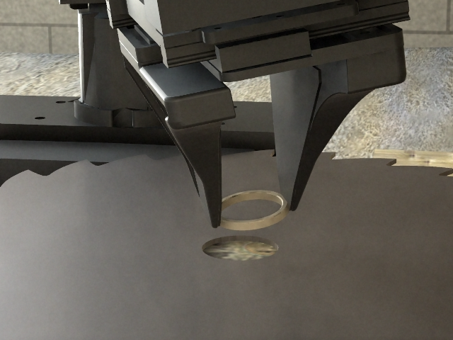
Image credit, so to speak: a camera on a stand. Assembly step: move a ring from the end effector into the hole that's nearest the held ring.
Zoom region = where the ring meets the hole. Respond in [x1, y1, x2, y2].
[150, 120, 330, 300]
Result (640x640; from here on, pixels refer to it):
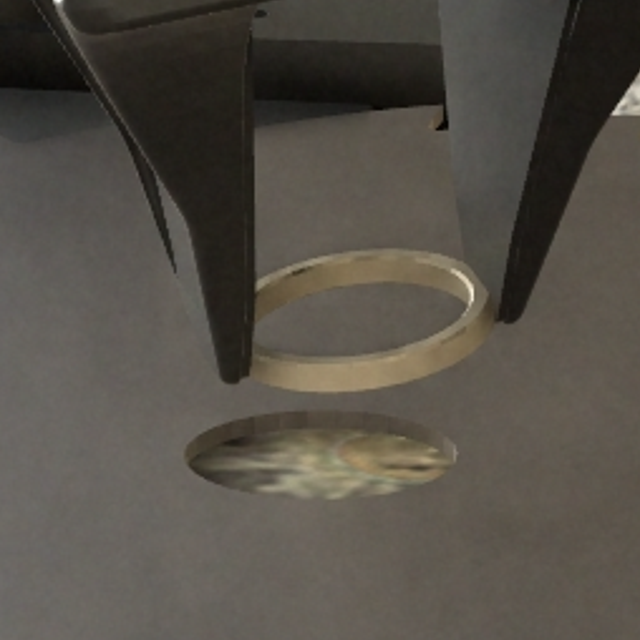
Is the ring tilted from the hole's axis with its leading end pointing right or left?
Right
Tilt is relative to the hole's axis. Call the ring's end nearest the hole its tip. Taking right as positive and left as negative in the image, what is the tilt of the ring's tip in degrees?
7°
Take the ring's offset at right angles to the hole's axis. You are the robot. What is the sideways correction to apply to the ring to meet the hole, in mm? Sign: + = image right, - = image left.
-4 mm
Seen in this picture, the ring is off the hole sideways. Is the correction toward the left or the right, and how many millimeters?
Toward the left, 4 mm
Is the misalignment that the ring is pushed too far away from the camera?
Yes
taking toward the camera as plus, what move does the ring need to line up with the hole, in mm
+4 mm
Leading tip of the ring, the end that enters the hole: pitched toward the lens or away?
Away
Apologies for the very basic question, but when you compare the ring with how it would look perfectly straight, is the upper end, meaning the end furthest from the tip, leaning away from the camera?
No
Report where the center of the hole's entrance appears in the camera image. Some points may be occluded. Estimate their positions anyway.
[320, 453]
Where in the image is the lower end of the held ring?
[359, 332]
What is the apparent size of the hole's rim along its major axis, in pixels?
273 px
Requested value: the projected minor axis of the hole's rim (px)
88 px
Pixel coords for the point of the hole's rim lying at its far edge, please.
[320, 409]
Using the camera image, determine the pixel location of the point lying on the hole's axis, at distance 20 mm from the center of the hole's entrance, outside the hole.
[319, 283]
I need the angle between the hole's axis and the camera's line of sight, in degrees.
71°
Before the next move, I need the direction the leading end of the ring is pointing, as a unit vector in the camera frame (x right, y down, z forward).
[0.13, 0.91, 0.39]
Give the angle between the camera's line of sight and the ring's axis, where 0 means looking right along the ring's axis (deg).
65°
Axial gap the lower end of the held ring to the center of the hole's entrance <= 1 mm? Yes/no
No
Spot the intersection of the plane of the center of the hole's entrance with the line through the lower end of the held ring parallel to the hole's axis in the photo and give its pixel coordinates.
[360, 440]
